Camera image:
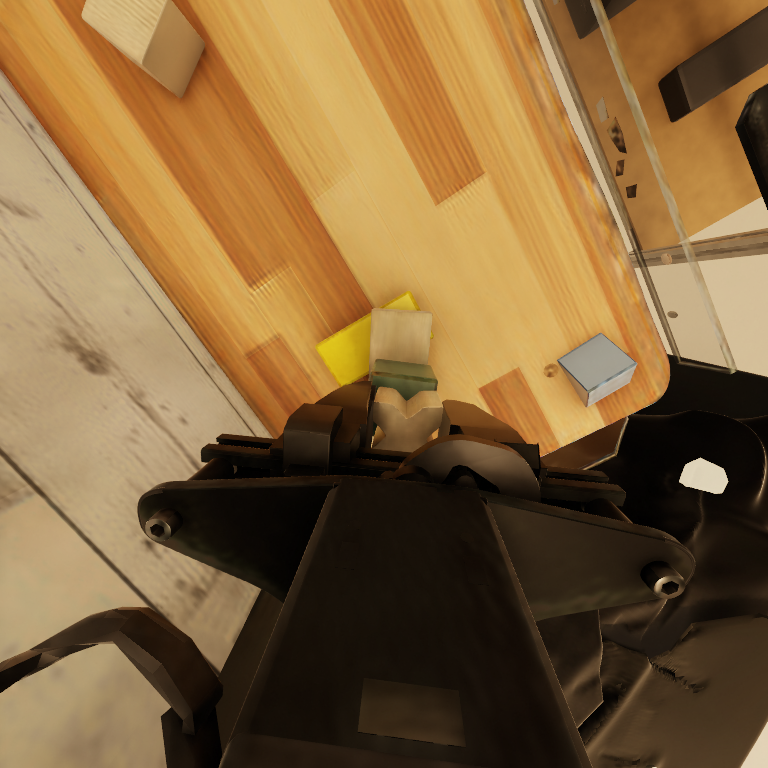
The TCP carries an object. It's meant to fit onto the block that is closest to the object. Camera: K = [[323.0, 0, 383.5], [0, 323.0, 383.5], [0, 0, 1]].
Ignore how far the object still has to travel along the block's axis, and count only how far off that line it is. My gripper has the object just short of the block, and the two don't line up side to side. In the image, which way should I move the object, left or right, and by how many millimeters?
Left, 2 mm

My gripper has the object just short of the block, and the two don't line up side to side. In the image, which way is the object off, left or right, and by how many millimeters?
Right, 2 mm

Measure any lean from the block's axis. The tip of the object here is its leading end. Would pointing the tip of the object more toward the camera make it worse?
No

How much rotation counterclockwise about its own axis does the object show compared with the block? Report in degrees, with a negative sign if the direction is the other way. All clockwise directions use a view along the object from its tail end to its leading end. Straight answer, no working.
+2
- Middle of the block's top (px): [399, 409]
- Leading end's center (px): [405, 416]
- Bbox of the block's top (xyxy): [363, 371, 439, 444]
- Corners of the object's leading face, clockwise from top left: [378, 385], [437, 390], [430, 447], [374, 441]
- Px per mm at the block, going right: 2.3
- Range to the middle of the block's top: 13.9 cm
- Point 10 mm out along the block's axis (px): [399, 417]
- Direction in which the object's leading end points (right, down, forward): [0.06, -0.21, 0.98]
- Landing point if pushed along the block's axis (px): [404, 413]
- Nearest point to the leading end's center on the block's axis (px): [399, 411]
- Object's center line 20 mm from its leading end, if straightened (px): [405, 436]
